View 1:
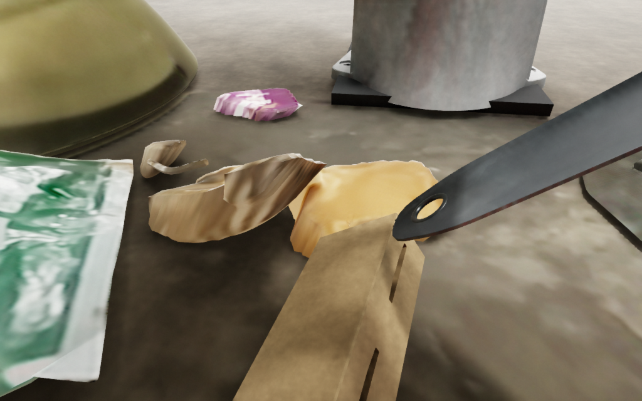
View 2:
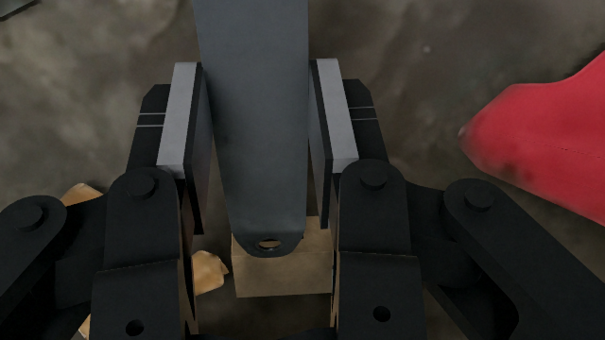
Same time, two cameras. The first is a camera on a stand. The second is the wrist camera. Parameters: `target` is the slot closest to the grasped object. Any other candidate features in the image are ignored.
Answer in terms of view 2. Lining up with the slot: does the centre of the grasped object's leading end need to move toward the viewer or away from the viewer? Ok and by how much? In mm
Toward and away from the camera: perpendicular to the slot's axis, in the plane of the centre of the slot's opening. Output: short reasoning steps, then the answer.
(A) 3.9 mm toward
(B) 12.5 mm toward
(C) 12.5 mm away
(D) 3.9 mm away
View 2: leading end at [270, 256], slot at [275, 238]
View 1: leading end at [394, 226], slot at [398, 270]
Let g be the gap along the axis, d the offset away from view 2's camera, and s the offset to the right in view 2
s ≈ -2.2 mm
In view 2 it looks -6.7 mm out along the axis: 0.61 g + 0.8 d + 0.01 s = -6.7
In view 1 it looks 2.1 mm out along the axis: 0.89 g + 0.28 d - 0.35 s = 2.1
Solving: g = 5.4 mm, d = -12.5 mm
Answer: C
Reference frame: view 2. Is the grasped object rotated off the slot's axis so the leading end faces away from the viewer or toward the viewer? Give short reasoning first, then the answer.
If it were straight, the grasped object would be seen about 35° from end-on
It's seen about 27° from end-on
Its tail end leans 35 - 27 = 8° toward the viewer, so its leading end points away from the viewer
Answer: Away
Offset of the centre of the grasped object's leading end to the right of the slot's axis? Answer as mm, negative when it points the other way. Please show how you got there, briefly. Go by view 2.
Leading end at [270, 256], slot at [275, 238]
Gap along the axis ≈ 5.3 mm
Pushed straight in, it lands at [271, 264]
Its miss has a component of 5.6 px to the left
Scale that way ≈ 2.52 px/mm
Offset = 5.6 / 2.52 = 2.2 mm
Answer: -2.2
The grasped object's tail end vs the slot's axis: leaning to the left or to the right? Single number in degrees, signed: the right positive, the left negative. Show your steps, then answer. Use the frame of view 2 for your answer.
Leading end at [270, 256]
50 mm back along its center line: [265, 182]
If it were straight, that would be at [266, 164]
The difference has a component of 1.9 px to the left
At about 3.22 px/mm, that's 1.9 / 3.22 = 0.6 mm
Its tail end leans asin(0.6 / 50) = 1° that way, so its leading end points to the right
Answer: -1
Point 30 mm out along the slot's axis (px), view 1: [510, 243]
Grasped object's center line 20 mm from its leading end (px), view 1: [462, 193]
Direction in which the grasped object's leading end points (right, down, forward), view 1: [-0.68, 0.42, 0.59]
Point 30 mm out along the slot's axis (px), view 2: [273, 188]
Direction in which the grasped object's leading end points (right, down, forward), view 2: [-0.01, 0.59, 0.81]
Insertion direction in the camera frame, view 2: [-0.01, 0.70, 0.71]
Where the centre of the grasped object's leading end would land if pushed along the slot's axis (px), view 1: [377, 231]
